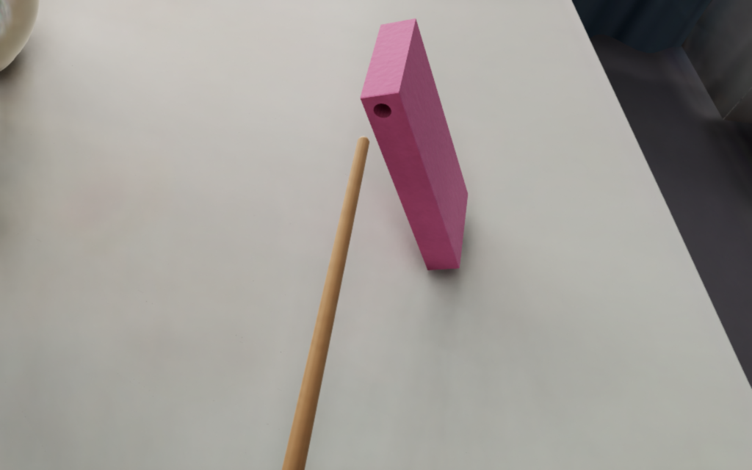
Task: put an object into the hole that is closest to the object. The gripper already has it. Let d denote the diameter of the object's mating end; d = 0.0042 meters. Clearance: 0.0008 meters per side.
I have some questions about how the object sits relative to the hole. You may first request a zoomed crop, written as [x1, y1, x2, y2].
[300, 60, 450, 210]
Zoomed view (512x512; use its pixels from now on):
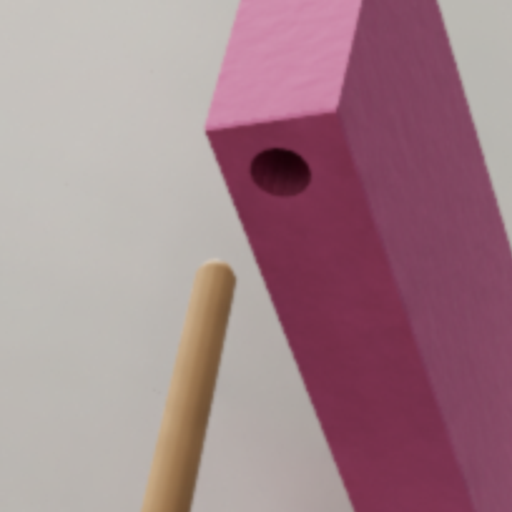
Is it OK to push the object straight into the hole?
Not yet. Tilt the object's back end 12° towards the camera, pivoting on its leading end. Shift the object 3 mm right and 2 mm away from the camera. Then guide it straight in.
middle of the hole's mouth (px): (280, 172)
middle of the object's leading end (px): (218, 264)
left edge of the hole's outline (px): (250, 164)
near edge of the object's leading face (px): (221, 252)
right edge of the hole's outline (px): (310, 180)
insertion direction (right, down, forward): [0.16, -0.75, 0.64]
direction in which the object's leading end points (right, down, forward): [0.16, -0.87, 0.47]
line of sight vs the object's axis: 55°
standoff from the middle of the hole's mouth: 17 mm
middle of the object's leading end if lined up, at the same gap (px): (251, 289)
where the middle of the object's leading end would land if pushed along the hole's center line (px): (249, 148)
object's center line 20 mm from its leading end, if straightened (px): (178, 418)
